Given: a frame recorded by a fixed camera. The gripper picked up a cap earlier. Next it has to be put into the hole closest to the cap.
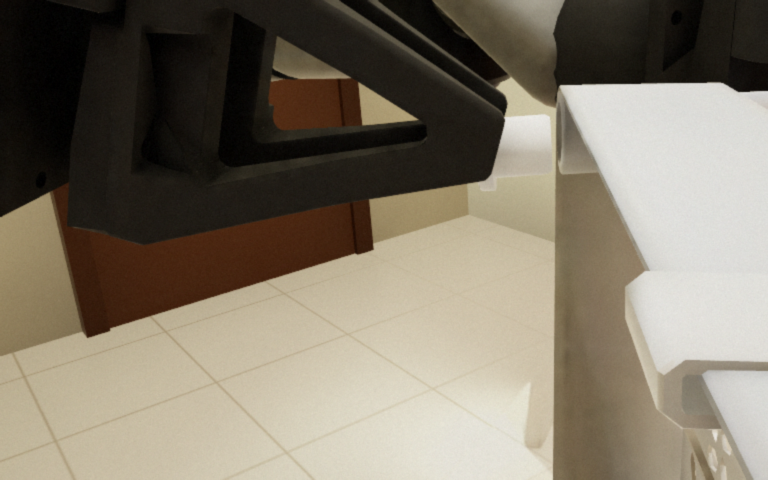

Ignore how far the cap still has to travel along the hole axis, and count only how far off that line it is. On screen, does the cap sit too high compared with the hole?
No
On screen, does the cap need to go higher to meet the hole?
Yes
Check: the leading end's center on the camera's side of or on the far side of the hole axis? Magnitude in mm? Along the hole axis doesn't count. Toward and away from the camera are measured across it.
Can't tell exactly from this view: probably between 9.0 mm to the camera's side and 4.0 mm to the far side. A closer look or another angle would help.
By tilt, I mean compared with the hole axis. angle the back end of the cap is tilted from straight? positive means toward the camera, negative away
-3°
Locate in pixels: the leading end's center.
x=551, y=144
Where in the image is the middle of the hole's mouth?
x=559, y=132
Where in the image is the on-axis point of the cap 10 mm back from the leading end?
x=504, y=147
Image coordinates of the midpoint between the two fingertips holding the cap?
x=500, y=137
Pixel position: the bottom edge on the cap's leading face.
x=552, y=173
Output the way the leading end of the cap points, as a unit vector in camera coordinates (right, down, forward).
[0.98, -0.05, -0.21]
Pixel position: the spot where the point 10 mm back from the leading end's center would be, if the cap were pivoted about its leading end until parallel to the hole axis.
x=504, y=146
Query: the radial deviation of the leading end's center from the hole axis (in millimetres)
5.3 mm
